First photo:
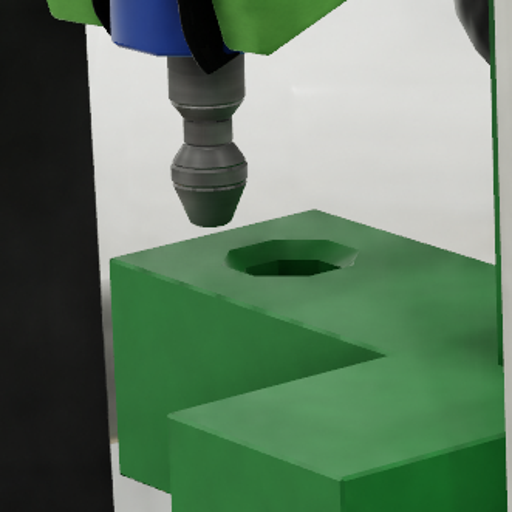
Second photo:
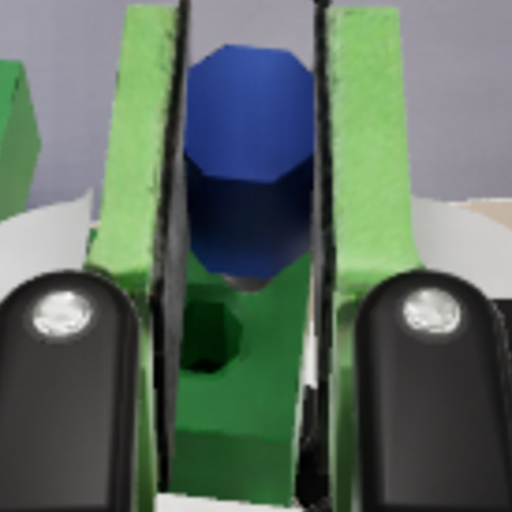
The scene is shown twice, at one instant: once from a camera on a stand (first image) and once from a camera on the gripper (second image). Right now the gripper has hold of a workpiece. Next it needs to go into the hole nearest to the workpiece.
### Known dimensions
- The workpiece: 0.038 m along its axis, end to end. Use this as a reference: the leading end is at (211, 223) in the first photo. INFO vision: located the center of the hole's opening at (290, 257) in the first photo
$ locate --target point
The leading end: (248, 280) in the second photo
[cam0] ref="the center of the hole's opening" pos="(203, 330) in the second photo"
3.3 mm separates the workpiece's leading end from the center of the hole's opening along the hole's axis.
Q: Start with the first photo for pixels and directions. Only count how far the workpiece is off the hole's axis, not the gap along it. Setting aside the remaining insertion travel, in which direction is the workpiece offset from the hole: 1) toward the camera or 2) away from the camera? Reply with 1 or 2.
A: 2
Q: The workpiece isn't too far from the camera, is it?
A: Yes, it is.
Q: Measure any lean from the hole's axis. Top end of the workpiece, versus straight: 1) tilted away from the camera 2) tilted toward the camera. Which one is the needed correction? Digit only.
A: 2
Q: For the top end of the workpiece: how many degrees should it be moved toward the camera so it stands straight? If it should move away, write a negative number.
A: +2°
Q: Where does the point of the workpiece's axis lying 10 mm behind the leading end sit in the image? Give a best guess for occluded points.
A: (207, 115)
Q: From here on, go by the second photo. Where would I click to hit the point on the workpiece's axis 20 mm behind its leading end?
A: (248, 198)
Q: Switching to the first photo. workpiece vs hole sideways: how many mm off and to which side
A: 7 mm, left
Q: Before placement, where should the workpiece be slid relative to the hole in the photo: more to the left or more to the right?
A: It should be slid more to the right.
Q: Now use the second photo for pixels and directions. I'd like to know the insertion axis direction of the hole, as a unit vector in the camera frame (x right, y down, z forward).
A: [0.00, 0.68, 0.73]
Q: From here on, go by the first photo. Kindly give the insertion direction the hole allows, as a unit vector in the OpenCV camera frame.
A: [0.04, 0.94, 0.33]
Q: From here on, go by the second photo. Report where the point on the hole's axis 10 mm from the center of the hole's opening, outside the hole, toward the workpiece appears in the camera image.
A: (199, 290)
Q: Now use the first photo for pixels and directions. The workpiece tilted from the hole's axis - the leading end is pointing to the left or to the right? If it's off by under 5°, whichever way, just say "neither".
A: neither
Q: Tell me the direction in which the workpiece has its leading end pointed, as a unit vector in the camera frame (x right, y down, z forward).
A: [0.03, 0.96, 0.29]
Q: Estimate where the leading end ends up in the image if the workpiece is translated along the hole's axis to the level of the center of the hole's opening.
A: (212, 259)
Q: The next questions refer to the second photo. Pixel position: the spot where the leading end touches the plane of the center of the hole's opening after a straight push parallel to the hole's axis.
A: (248, 293)
